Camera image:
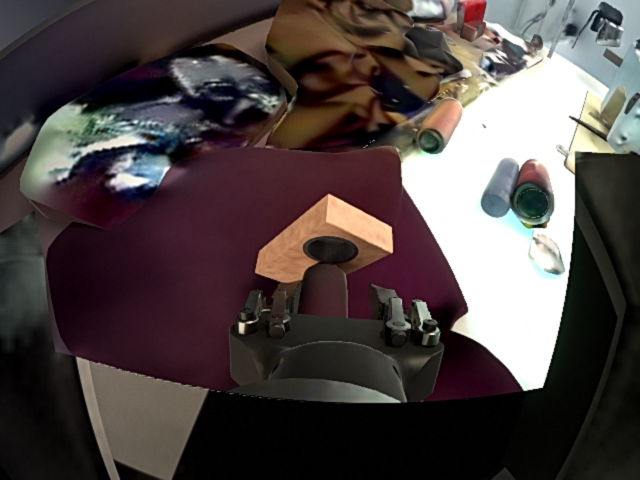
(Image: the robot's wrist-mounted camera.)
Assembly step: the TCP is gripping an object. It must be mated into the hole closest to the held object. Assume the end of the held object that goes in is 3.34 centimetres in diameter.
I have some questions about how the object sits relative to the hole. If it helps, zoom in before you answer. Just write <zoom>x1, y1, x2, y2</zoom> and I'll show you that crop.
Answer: <zoom>290, 210, 410, 330</zoom>
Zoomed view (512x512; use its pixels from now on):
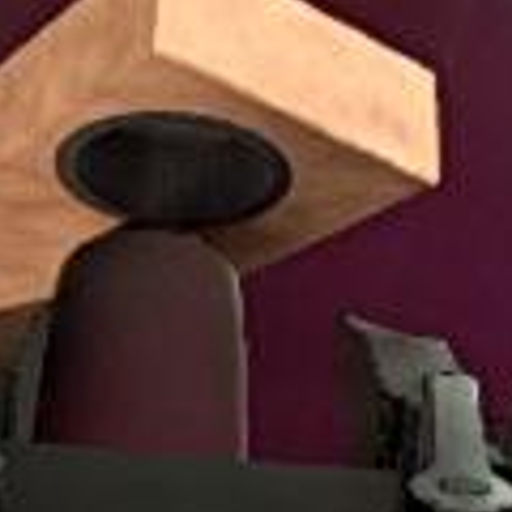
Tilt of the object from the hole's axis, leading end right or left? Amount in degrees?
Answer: Left, 0.2°
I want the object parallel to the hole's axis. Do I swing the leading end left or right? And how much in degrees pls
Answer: Right, 0.2°
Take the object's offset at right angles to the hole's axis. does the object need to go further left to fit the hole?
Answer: no
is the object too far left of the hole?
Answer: yes
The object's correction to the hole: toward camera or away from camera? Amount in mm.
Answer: Toward camera, 15.9 mm.
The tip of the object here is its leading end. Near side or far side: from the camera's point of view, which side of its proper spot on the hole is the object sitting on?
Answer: Far side
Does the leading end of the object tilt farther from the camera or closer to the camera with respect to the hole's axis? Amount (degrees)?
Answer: Farther, 12.8°
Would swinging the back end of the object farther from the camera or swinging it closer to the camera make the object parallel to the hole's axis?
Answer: Farther
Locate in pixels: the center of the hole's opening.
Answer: (172,174)
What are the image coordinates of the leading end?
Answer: (152,247)
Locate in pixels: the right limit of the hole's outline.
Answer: (271,182)
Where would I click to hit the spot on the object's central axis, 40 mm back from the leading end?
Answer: (136,438)
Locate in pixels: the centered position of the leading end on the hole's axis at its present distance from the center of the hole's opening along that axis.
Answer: (169,208)
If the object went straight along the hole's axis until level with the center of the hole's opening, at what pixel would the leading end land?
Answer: (155,215)
